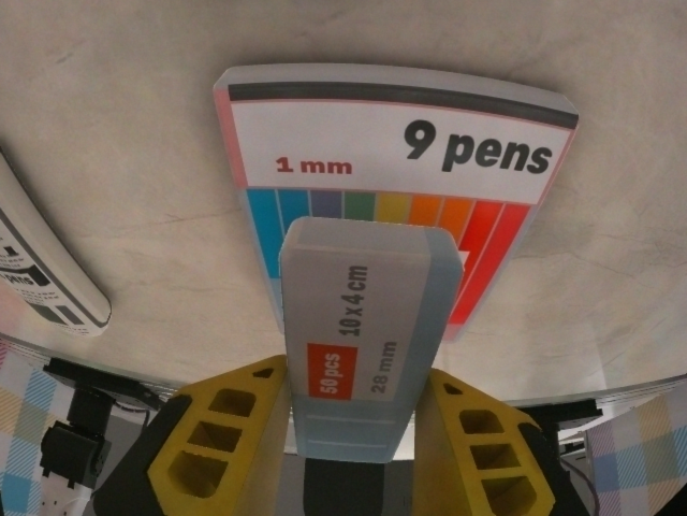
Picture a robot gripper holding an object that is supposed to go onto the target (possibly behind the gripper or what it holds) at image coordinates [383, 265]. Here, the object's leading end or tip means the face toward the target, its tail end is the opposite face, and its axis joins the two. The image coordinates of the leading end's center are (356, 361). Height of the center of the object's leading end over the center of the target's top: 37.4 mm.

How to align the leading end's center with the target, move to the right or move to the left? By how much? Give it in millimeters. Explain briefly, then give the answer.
Leading end at (356, 361), target at (383, 265)
Gap along the axis ≈ 37.4 mm
Pushed straight on, it lands at (360, 265)
Its miss has a component of 22.9 px to the left
Scale that way ≈ 2.72 px/mm
Offset = 22.9 / 2.72 = 8.4 mm
So: right, 8.4 mm
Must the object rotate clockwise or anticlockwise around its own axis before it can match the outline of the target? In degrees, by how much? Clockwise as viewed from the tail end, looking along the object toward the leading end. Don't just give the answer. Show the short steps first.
Across its leading end, its midline runs from (296, 356) to (416, 365)
Matched to the target, that would run from (296, 357) to (416, 364)
So it's rolled about 2° clockwise
So: anticlockwise, 2°
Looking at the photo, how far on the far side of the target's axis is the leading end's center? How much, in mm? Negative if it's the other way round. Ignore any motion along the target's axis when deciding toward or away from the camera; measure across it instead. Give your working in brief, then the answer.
Leading end at (356, 361), target at (383, 265)
Gap along the axis ≈ 37.4 mm
Pushed straight on, it lands at (360, 265)
Its miss has a component of 0.7 px further from the camera
Scale that way ≈ 1.63 px/mm
Offset = 0.7 / 1.63 = 0.4 mm
So: 0.4
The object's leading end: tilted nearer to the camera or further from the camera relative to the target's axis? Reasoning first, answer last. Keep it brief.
If it were straight, the object would be seen about 69° from end-on
It's seen about 52° from end-on
Its tail end leans 69 - 52 = 17° nearer to the camera, so its leading end points further from the camera
So: further
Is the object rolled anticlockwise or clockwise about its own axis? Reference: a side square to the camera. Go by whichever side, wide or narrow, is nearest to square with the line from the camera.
clockwise
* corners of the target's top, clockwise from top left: (208, 83), (586, 115), (457, 345), (279, 337)
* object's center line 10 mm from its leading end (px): (355, 387)
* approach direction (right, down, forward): [0.06, -0.79, 0.61]
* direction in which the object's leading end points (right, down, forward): [0.06, -0.57, 0.82]
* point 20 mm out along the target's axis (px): (383, 313)
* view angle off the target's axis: 53°
